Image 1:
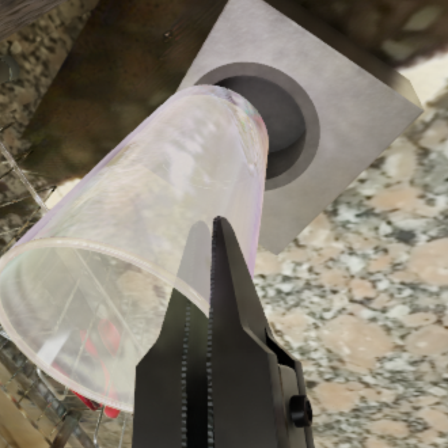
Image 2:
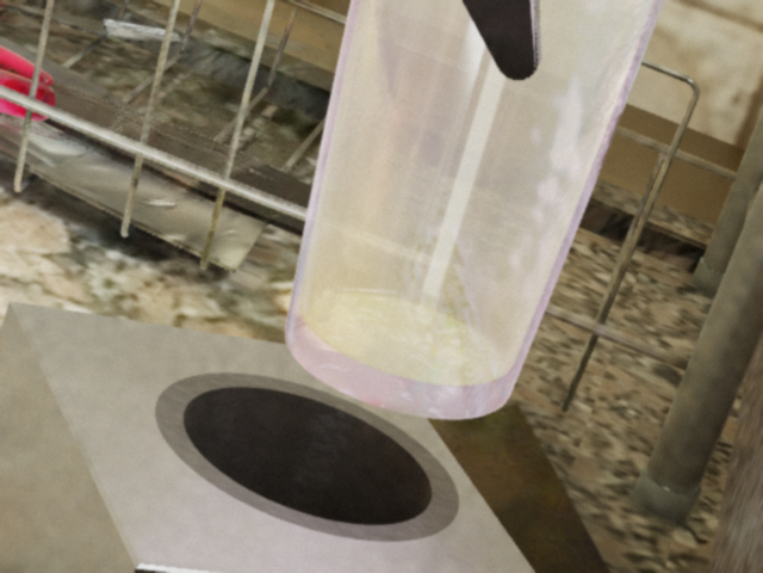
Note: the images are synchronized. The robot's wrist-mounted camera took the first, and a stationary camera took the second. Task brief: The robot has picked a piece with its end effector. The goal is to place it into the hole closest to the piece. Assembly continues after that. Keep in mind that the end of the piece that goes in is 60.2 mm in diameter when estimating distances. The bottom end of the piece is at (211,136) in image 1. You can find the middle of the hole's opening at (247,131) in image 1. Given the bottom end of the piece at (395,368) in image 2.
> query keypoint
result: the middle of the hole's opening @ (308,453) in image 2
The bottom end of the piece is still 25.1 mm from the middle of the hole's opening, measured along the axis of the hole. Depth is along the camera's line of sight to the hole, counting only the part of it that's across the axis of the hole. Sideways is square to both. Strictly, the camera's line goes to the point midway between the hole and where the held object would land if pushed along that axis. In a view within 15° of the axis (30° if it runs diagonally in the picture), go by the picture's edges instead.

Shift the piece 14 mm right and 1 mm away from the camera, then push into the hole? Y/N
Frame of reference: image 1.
No. Tilt the piece's rear end 3° left and 3° toward the camera, pivoting on its leading end. Then make that move, and push it straight in.
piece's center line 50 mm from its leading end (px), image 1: (180,199)
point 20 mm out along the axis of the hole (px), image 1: (239,147)
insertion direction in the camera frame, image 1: [0.28, -0.44, 0.85]
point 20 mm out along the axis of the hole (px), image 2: (335,380)
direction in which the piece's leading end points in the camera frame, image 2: [-0.26, 0.90, 0.34]
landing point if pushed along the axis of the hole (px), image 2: (361,459)
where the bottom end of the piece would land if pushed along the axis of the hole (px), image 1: (224,117)
